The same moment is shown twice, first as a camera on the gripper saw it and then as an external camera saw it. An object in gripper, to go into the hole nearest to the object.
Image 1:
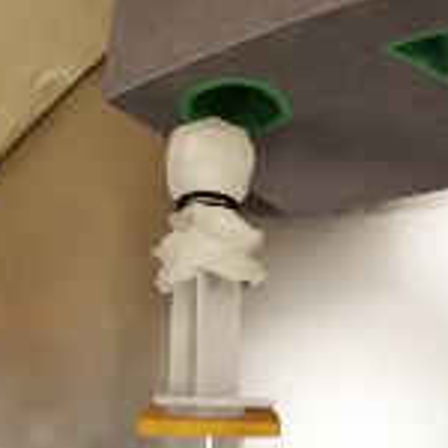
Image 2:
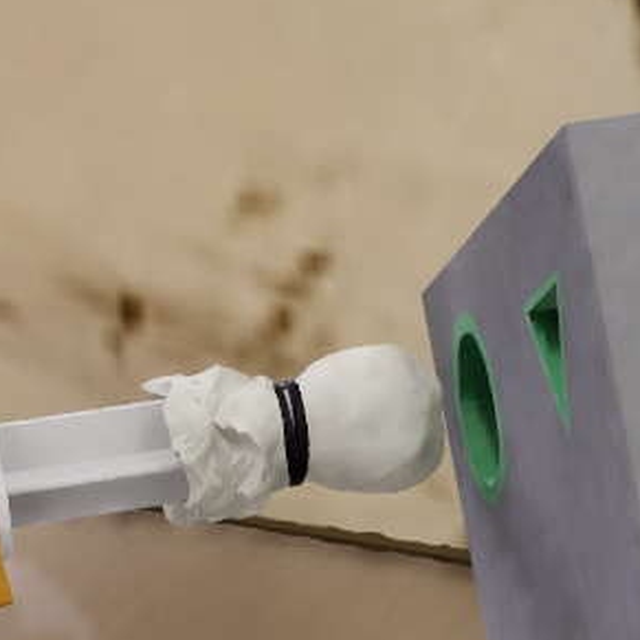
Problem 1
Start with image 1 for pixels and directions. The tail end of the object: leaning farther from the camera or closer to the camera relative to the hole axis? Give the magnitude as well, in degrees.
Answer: 0°

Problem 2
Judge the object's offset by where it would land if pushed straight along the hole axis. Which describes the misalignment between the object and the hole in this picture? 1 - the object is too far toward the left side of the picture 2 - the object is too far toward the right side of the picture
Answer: 1

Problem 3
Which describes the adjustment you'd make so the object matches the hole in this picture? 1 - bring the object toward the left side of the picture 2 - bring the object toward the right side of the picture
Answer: 2

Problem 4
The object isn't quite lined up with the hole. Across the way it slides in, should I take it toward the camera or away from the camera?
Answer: toward

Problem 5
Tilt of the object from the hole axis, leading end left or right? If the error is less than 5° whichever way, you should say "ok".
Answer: ok

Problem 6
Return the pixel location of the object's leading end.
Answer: (211, 128)

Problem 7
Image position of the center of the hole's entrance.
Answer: (235, 109)

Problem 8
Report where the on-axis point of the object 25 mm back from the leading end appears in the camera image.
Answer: (209, 232)

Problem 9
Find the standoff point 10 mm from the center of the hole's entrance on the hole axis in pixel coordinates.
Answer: (235, 148)

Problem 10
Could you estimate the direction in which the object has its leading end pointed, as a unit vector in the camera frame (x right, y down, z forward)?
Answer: [0.02, -0.98, 0.20]

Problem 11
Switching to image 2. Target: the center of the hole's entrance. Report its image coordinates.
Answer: (478, 410)

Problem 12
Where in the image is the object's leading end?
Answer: (440, 412)

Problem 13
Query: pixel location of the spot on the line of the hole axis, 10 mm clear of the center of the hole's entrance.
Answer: (402, 422)

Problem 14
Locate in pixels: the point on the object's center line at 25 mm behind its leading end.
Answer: (251, 441)

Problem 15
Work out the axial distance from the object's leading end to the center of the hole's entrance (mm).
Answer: 3.7

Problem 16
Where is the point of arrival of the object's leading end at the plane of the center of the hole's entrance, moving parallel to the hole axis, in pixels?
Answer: (468, 408)

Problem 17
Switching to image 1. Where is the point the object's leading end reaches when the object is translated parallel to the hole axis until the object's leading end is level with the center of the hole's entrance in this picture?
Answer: (211, 114)
